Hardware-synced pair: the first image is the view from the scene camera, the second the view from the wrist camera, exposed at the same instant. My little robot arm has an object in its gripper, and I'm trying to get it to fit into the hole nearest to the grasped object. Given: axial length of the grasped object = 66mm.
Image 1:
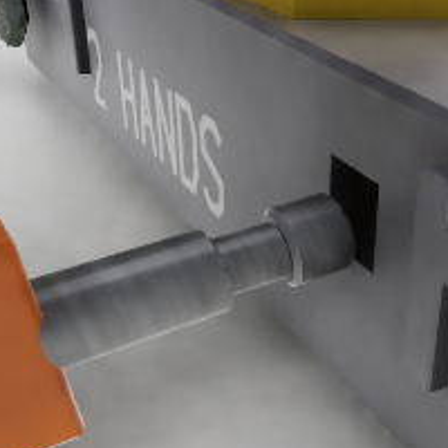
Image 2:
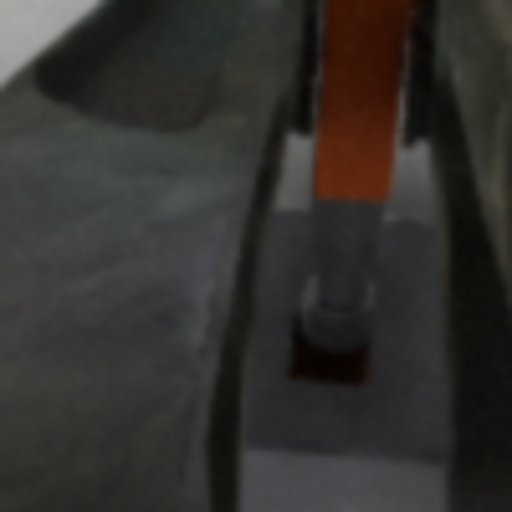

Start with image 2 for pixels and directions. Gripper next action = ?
Tilt the object's back end 7.7° towards the camera, pivoting on its leading end. Shift the object 2 mm towards the camera. Then push it straight in.
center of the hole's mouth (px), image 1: (352, 213)
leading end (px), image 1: (337, 229)
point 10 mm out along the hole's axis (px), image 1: (259, 228)
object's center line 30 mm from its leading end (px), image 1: (24, 331)
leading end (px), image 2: (336, 331)
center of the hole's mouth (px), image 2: (331, 349)
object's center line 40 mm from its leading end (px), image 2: (359, 54)
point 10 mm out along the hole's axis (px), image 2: (337, 298)
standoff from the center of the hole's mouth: 1 mm
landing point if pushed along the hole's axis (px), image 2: (335, 338)
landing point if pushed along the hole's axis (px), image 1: (349, 227)
